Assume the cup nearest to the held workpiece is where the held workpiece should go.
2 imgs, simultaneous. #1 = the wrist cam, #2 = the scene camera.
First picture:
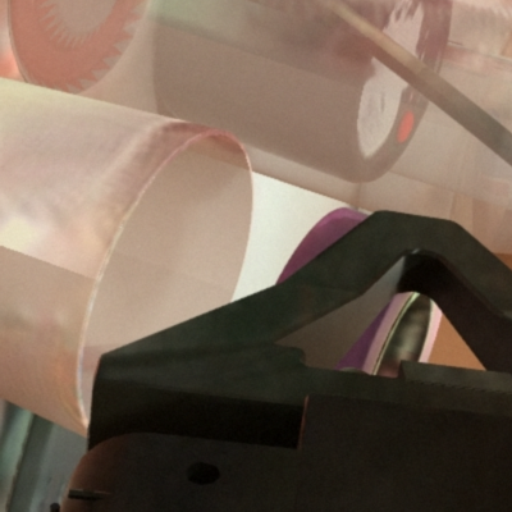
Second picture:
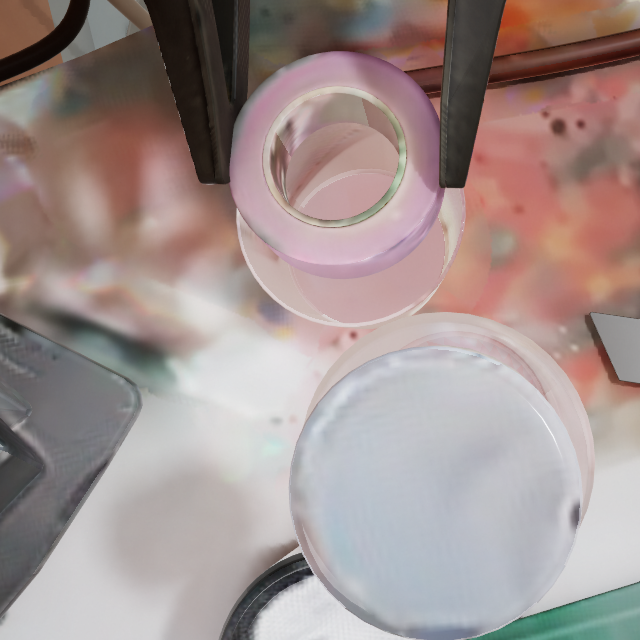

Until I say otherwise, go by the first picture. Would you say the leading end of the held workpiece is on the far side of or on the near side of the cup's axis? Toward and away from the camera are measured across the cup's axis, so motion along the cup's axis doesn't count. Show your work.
The first picture: leading end at (301, 331), cup at (175, 287)
The second picture: leading end at (344, 180), cup at (348, 212)
Let g be the gap along the axis, d the offset away from the first picture's camera, and s the offset downward in the first picture
s ≈ 0.0 mm
In the first picture it looks 21.2 mm out along the axis: 0.92 g + 0.39 d = 21.2
In the second picture it looks 2.1 mm across the axis (right is positive): -0.91 d - 0.42 s = 2.1
Solving: g = 24.0 mm, d = -2.3 mm
Answer: near side
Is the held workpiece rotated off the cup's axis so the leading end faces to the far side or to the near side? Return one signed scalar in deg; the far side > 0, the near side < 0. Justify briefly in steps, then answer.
Leading end at (301, 331)
10 mm back along its center line: (357, 352)
If it were straight, that would be at (358, 350)
The difference has a component of 0.3 px to the near side
At about 1.5 px/mm, that's 0.3 / 1.5 = 0.2 mm
Its back end leans asin(0.2 / 10) = 1° that way, so its leading end points to the far side
Answer: +1
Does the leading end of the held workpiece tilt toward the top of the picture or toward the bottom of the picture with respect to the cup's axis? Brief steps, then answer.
Leading end at (301, 331)
10 mm back along its center line: (357, 352)
If it were straight, that would be at (358, 350)
The difference has a component of 2.1 px toward the bottom of the picture
At about 6.38 px/mm, that's 2.1 / 6.38 = 0.3 mm
Its back end leans asin(0.3 / 10) = 2° that way, so its leading end points toward the top of the picture
Answer: up
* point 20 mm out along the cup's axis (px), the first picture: (283, 324)
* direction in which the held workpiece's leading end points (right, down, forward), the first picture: [-0.93, -0.31, 0.21]
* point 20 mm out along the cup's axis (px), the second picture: (339, 193)
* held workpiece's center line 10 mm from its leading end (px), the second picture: (338, 166)
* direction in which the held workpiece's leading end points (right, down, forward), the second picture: [0.15, 0.12, 0.98]
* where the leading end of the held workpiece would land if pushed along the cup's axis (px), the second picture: (354, 204)
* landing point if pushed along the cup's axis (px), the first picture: (170, 285)
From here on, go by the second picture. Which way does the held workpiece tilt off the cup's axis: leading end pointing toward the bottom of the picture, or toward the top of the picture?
down
